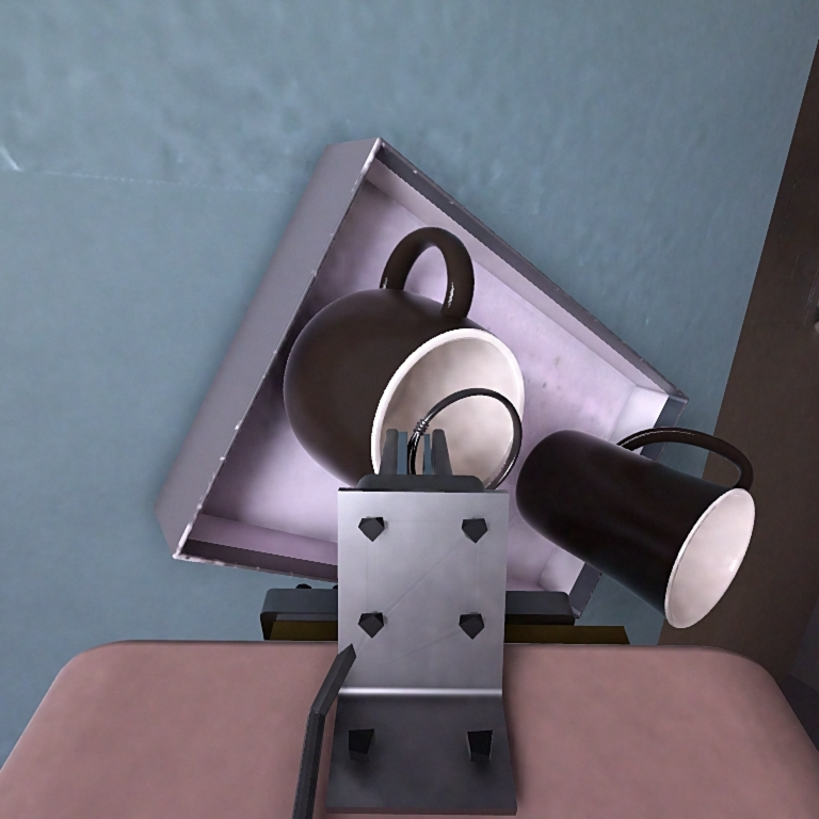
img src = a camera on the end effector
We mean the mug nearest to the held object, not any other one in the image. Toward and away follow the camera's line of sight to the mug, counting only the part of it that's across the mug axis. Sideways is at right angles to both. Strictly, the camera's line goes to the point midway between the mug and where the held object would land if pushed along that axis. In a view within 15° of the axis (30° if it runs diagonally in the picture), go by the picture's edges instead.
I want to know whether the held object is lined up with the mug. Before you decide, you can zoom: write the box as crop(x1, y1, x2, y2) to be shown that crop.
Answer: crop(250, 180, 650, 580)
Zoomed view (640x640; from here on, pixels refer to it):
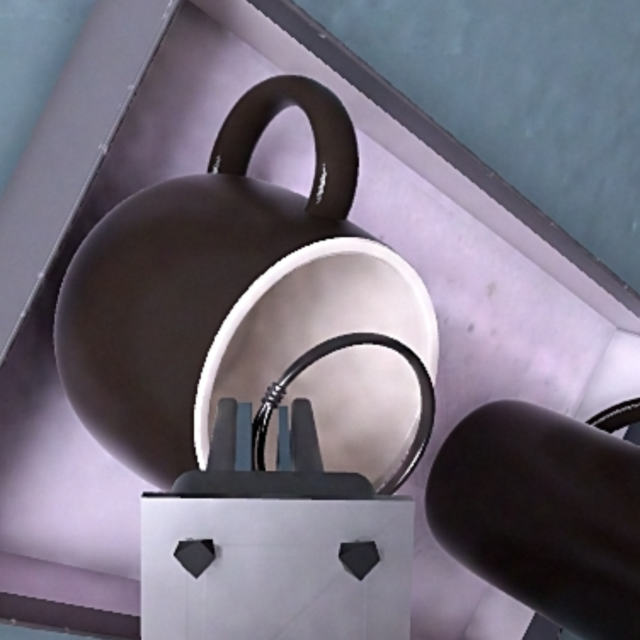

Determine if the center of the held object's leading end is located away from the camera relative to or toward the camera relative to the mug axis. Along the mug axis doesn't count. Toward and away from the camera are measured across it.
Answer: toward

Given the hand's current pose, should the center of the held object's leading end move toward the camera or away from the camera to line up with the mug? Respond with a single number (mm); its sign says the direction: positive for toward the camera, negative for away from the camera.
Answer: -2.8

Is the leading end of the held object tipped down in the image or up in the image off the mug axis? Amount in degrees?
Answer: up, 7 deg

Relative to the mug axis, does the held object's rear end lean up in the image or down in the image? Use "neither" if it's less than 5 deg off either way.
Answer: down

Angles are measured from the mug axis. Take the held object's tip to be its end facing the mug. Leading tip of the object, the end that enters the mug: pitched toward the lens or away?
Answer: Away

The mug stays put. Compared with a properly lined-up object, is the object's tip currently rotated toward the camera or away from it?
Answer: The tip is rotated 6° away from the camera.

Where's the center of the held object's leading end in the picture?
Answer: (338, 430)

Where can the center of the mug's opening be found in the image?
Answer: (329, 392)

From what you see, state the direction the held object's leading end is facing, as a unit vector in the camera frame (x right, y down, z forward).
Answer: [-0.45, -0.37, 0.82]

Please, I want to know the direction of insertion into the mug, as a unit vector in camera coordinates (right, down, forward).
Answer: [-0.58, -0.30, 0.76]

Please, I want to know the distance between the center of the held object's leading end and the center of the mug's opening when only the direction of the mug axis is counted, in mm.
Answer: 10.4 mm

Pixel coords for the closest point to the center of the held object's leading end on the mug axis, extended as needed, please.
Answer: (359, 408)

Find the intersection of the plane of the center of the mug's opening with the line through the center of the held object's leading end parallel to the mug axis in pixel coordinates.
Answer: (308, 413)

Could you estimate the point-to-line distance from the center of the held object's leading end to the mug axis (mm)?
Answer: 7.1 mm
